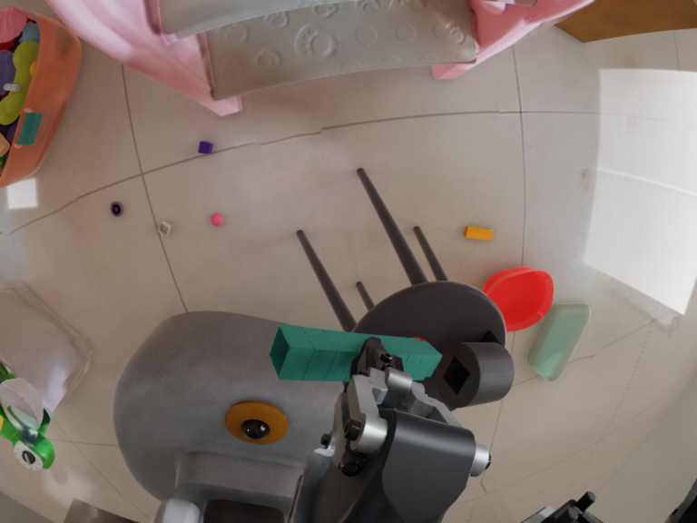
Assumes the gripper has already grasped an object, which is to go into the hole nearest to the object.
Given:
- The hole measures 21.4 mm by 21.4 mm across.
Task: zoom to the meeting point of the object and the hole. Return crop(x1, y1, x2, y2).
crop(370, 300, 500, 430)
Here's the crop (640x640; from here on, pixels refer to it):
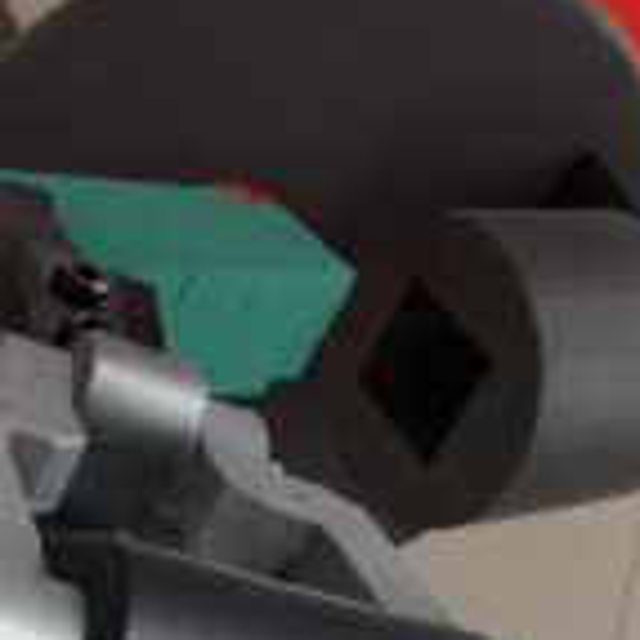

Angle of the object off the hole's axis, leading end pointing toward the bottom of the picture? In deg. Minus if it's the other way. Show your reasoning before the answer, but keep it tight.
Leading end at (288, 291)
20 mm back along its center line: (189, 289)
If it were straight, that would be at (174, 292)
The difference has a component of 2.2 px toward the top of the picture
At about 7.26 px/mm, that's 2.2 / 7.26 = 0.3 mm
Its rear end leans asin(0.3 / 20) = 1° that way, so its leading end points toward the bottom of the picture
Answer: 1

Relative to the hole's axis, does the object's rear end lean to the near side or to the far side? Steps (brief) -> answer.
If it were straight, the object would be seen about 51° from end-on
It's seen about 42° from end-on
Its rear end leans 51 - 42 = 9° to the near side, so its leading end points to the far side
Answer: Near side

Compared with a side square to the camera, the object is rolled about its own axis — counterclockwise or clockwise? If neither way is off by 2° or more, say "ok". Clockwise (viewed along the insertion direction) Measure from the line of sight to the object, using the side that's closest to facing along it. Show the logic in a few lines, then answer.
Across its leading end, its midline runs from (259, 342) to (318, 237)
Square to the camera, that would run from (286, 355) to (291, 227)
So it's rolled about 35° clockwise
Answer: Clockwise

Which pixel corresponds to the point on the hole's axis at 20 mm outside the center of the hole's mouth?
(321, 378)

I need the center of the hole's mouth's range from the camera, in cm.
25.5 cm

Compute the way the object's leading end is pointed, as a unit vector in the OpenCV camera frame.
[0.82, 0.21, 0.53]

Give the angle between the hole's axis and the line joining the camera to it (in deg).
46°

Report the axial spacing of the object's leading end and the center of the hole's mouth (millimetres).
26.0 mm

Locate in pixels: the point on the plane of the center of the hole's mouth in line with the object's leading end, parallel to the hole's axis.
(420, 287)

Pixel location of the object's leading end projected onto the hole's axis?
(289, 380)
